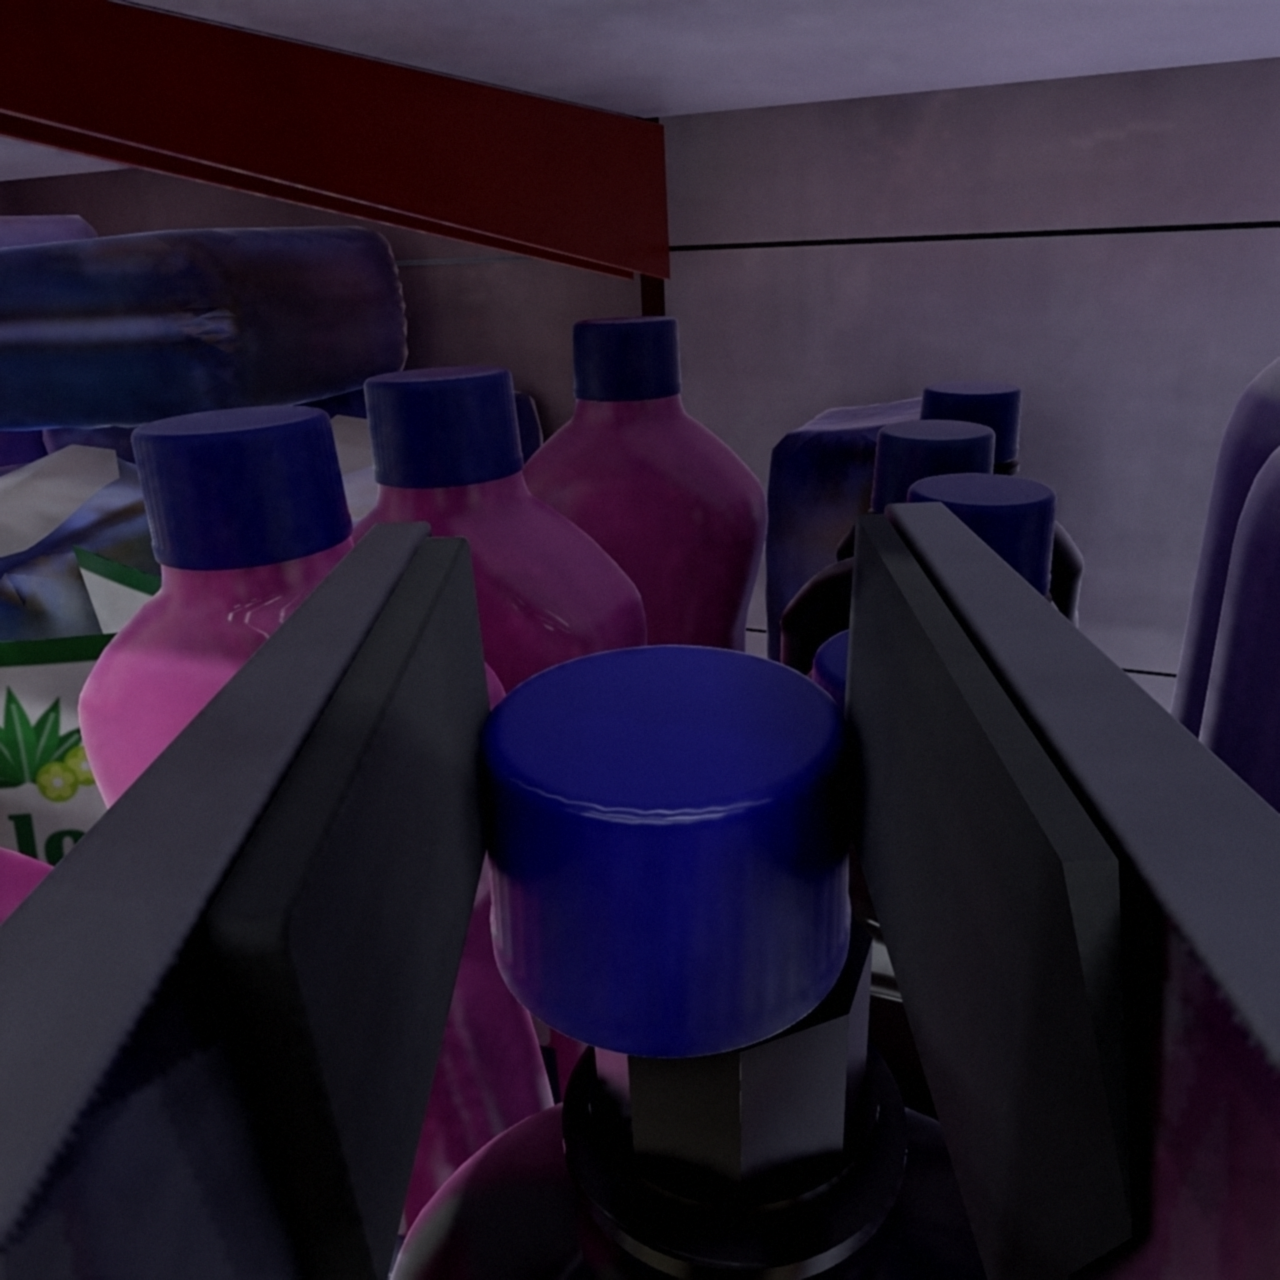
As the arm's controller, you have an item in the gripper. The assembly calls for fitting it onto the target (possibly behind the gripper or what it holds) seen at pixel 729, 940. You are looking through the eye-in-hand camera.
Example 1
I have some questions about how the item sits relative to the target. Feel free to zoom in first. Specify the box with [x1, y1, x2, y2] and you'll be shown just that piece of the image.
[340, 580, 950, 1190]
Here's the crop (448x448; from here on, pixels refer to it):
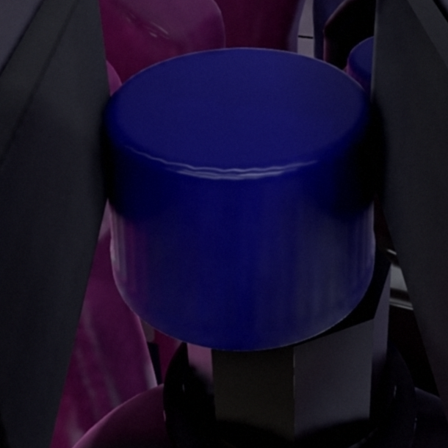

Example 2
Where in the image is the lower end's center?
[242, 250]

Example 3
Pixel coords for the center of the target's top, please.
[286, 264]

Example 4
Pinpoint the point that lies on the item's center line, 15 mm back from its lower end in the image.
[238, 132]

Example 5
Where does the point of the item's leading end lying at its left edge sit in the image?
[114, 251]

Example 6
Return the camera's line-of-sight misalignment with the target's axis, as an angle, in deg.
50°

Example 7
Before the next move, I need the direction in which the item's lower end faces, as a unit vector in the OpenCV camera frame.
[0.04, 0.92, 0.40]

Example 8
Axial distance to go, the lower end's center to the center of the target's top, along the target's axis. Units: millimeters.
1.9 mm

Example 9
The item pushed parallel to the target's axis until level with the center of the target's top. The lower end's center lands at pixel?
[243, 264]

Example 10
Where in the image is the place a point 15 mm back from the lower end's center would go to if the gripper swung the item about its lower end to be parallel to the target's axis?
[237, 131]
